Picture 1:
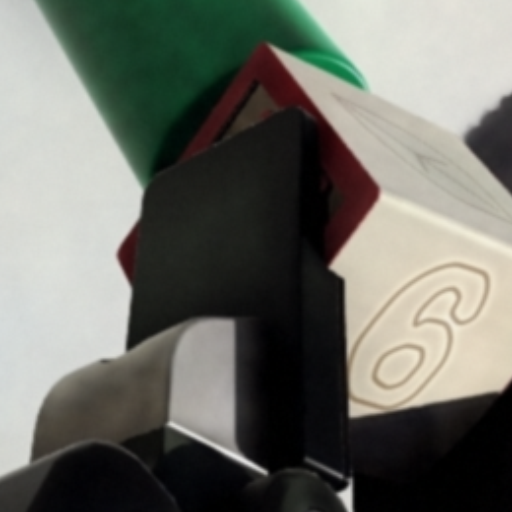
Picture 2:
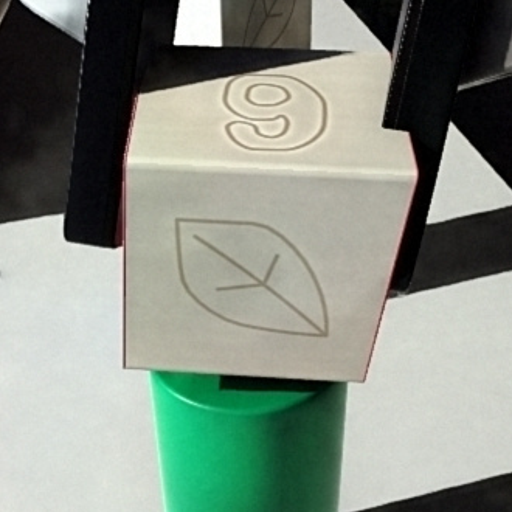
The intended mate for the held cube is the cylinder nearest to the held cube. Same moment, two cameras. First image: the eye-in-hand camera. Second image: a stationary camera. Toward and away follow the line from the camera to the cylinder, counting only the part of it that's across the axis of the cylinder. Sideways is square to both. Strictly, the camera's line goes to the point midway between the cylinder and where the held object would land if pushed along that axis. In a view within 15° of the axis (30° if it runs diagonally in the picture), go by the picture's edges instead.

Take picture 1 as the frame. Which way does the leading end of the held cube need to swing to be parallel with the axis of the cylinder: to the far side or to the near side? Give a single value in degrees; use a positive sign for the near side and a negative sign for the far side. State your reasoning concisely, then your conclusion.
If it were straight, the held cube would be seen about 49° from end-on
It's seen about 41° from end-on
Its back end leans 49 - 41 = 8° to the near side, so its leading end points to the far side
Final answer: 8

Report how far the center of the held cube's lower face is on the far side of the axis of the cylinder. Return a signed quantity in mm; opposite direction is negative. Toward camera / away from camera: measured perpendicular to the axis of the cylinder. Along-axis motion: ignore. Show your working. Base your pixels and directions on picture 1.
Picture 1: leading end at (290, 188), cylinder at (266, 153)
Picture 2: leading end at (243, 306), cylinder at (247, 343)
Let g be the gap along the axis, d the offset away from picture 1's camera, and s the offset to the right in picture 1
s ≈ 0.1 mm
In picture 1 it looks 4.9 mm out along the axis: 0.73 g + 0.68 d = 4.9
In picture 2 it looks -0.5 mm across the axis (right is positive): -0.89 d - 0.45 s = -0.5
Solving: g = 6.2 mm, d = 0.5 mm
Final answer: 0.5

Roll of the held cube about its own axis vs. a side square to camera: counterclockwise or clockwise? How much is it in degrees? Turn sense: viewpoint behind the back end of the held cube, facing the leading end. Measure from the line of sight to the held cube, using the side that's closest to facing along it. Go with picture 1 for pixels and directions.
Counterclockwise, 27°

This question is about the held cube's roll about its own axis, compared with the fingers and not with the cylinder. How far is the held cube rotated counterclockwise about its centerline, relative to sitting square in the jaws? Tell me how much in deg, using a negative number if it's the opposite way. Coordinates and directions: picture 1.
10
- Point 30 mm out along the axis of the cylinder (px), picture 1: (384, 331)
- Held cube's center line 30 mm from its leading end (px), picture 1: (403, 356)
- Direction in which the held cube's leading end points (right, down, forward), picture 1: [-0.40, -0.47, 0.78]
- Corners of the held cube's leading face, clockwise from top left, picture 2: (140, 239), (347, 250), (366, 387), (122, 372)
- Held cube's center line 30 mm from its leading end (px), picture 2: (268, 100)
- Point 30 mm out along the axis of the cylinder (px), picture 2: (244, 143)
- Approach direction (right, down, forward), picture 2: [0.11, 0.74, 0.66]
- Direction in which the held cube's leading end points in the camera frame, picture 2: [0.01, 0.70, 0.72]
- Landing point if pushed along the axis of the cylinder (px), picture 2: (243, 342)
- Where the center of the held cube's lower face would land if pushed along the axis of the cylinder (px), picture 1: (268, 155)
